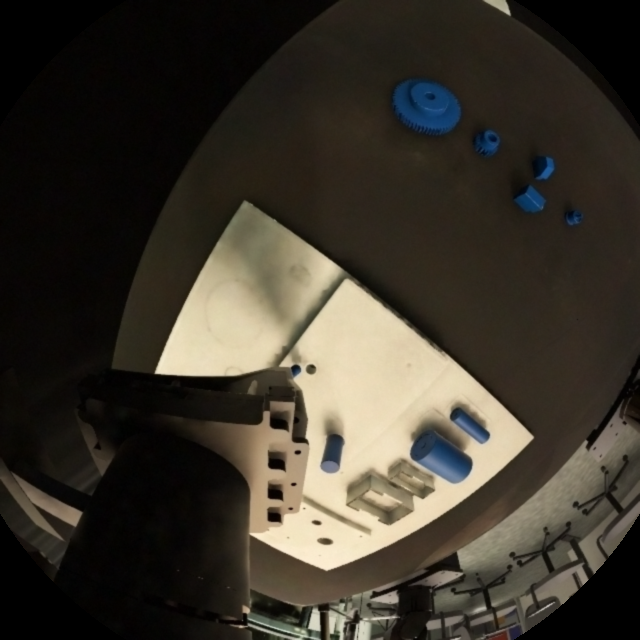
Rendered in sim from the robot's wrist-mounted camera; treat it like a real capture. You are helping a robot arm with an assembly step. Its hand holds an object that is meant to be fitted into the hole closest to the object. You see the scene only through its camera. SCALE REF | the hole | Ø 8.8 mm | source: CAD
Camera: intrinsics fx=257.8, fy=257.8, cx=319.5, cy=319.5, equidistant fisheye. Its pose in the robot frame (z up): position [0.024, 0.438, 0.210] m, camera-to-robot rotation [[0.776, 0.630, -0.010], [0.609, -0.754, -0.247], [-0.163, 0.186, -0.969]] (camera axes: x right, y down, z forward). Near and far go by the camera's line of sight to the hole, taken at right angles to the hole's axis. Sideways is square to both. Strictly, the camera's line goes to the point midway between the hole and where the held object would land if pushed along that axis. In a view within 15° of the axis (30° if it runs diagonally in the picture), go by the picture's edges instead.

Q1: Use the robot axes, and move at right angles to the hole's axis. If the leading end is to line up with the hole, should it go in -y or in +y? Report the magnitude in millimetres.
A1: +y, 4.4 mm

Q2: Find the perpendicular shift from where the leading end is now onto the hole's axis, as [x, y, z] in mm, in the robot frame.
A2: [9.4, 4.4, 0.0]

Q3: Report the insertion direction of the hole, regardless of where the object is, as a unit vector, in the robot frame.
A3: [0.00, 0.00, -1.00]

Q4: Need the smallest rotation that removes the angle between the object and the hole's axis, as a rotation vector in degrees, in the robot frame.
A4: [-5, 8, 0]

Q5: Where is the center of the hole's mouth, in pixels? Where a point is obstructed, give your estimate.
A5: (310, 369)

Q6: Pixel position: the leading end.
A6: (296, 368)

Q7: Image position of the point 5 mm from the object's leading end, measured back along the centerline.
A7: (294, 371)

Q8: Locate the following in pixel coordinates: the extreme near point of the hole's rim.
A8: (313, 365)

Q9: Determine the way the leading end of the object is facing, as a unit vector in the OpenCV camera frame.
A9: [0.32, -0.17, 0.93]

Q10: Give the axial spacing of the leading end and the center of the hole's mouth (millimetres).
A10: 6.7 mm

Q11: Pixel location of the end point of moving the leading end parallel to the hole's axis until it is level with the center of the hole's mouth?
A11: (298, 365)

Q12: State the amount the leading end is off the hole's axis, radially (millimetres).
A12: 10.4 mm
